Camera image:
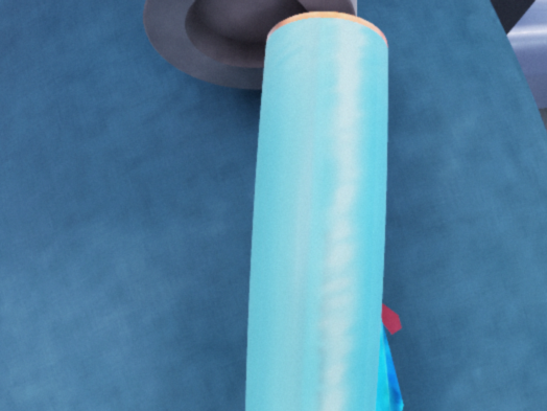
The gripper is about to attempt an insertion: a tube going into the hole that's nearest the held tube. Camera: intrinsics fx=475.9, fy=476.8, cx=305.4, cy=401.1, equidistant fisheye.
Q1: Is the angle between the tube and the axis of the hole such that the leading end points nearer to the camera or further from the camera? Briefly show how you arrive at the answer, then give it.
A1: If it were straight, the tube would be seen about 45° from end-on
It's seen about 57° from end-on
Its back end leans 57 - 45 = 12° further from the camera, so its leading end points nearer to the camera
So: nearer

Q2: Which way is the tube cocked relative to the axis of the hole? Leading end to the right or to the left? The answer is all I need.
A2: left
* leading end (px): (327, 43)
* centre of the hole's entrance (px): (248, 28)
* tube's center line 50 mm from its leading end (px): (321, 170)
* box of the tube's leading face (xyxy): [267, 10, 387, 71]
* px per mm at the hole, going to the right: 2.8
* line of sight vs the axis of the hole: 44°
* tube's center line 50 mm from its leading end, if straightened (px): (320, 157)
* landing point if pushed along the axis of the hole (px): (327, 31)
